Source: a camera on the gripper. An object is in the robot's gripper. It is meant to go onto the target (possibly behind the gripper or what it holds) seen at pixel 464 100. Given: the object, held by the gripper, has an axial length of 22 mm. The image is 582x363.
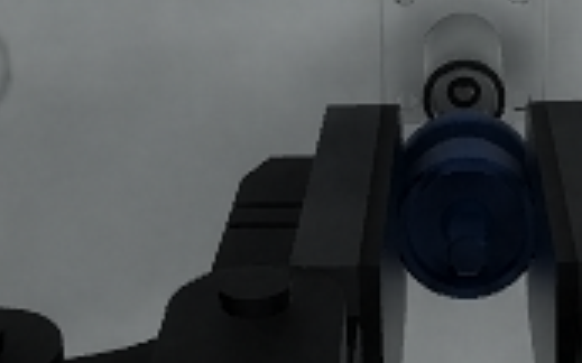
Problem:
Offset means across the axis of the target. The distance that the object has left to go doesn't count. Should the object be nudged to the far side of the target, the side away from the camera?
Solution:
No
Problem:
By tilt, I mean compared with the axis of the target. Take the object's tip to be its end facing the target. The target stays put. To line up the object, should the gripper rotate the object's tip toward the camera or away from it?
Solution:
Rotate the tip 8.0° toward the camera.
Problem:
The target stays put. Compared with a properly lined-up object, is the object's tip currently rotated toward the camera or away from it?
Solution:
The tip is rotated 8.0° away from the camera.
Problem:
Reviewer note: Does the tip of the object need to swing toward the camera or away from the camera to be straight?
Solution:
The tip needs to swing 8.0° toward the camera.
